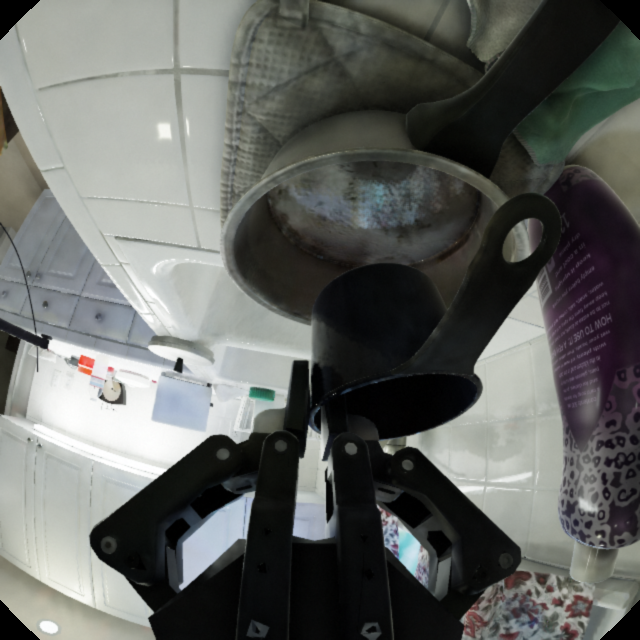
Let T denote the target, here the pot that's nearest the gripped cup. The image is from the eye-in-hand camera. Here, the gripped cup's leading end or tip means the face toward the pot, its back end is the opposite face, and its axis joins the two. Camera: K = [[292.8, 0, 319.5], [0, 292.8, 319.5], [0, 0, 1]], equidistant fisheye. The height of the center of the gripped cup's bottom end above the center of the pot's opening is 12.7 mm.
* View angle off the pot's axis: 59°
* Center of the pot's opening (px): [376, 279]
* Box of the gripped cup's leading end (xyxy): [313, 260, 435, 345]
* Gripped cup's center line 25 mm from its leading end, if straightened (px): [374, 353]
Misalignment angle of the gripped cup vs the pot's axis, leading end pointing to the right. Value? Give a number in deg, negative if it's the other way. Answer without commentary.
-11
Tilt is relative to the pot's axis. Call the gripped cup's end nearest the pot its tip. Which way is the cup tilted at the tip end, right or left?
Left
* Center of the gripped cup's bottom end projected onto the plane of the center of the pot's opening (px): [376, 289]
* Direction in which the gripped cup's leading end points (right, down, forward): [-0.04, -0.77, 0.64]
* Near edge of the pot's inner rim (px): [374, 158]
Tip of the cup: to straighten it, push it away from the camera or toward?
Toward
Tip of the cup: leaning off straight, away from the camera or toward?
Away
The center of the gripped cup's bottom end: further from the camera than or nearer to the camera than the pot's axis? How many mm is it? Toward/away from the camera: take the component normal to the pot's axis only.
10.4 mm further
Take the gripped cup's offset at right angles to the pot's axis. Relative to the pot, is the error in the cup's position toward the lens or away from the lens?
Away from the lens
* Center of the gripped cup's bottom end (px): [376, 309]
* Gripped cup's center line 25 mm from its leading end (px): [384, 347]
